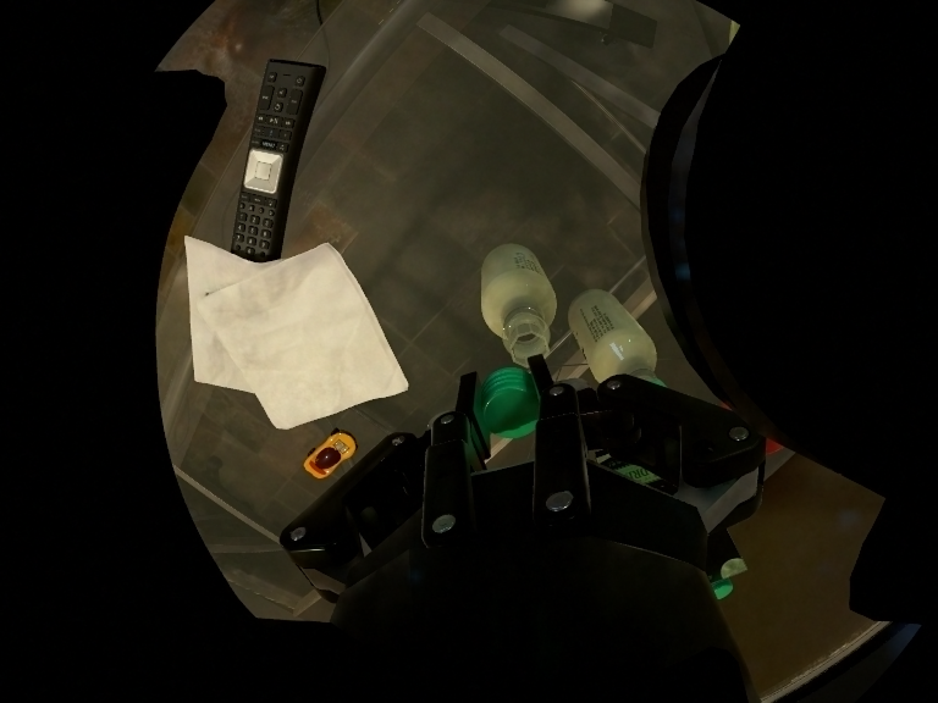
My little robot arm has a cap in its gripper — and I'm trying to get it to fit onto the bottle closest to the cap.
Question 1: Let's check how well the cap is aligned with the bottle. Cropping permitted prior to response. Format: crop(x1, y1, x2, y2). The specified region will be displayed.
crop(460, 270, 620, 430)
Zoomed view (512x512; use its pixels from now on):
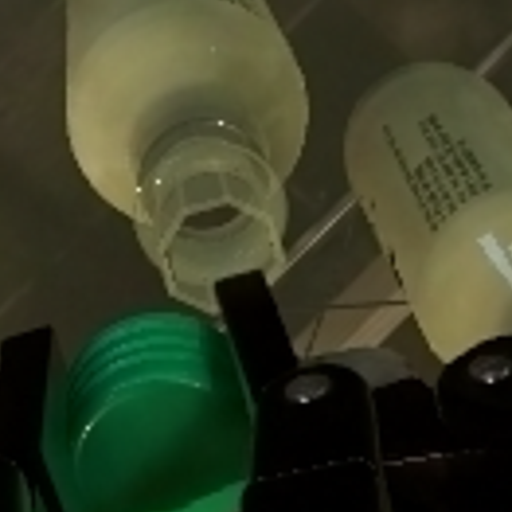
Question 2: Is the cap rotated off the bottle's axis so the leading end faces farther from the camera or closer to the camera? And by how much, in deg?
1° closer
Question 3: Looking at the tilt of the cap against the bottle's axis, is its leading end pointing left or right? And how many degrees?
0°
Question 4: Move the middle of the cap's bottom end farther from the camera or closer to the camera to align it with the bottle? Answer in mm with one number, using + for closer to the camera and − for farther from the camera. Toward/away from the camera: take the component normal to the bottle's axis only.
+5
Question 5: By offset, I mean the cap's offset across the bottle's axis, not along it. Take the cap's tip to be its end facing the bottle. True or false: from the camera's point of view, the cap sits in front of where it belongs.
False
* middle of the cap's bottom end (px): (158,393)
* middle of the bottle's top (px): (220,256)
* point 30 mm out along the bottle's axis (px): (242,349)
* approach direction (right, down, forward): [0.03, -0.42, 0.91]
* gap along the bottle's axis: 30 mm
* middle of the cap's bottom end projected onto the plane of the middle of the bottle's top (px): (148,295)
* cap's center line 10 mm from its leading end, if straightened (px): (162,432)
